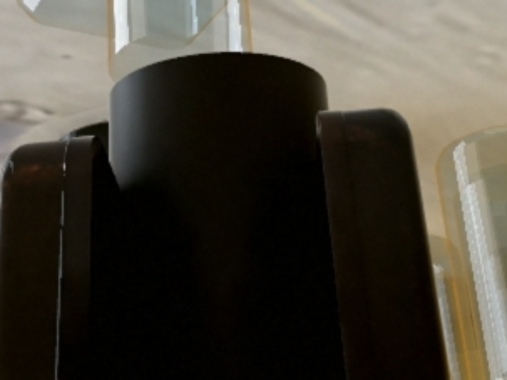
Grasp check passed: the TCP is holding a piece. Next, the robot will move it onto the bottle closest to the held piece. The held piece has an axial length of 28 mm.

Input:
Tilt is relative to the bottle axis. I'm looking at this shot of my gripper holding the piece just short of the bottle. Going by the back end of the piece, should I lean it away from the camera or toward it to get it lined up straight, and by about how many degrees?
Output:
Toward the camera, 5.2°
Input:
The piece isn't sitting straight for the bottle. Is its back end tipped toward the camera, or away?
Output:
Away
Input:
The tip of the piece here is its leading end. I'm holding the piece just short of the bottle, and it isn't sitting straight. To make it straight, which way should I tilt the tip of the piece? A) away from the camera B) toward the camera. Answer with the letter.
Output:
A
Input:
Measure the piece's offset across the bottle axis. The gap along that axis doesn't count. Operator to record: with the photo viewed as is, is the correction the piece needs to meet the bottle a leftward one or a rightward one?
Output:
Leftward
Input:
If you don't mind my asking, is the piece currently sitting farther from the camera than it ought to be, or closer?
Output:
farther
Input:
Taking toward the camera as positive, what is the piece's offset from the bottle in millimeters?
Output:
-3.4 mm
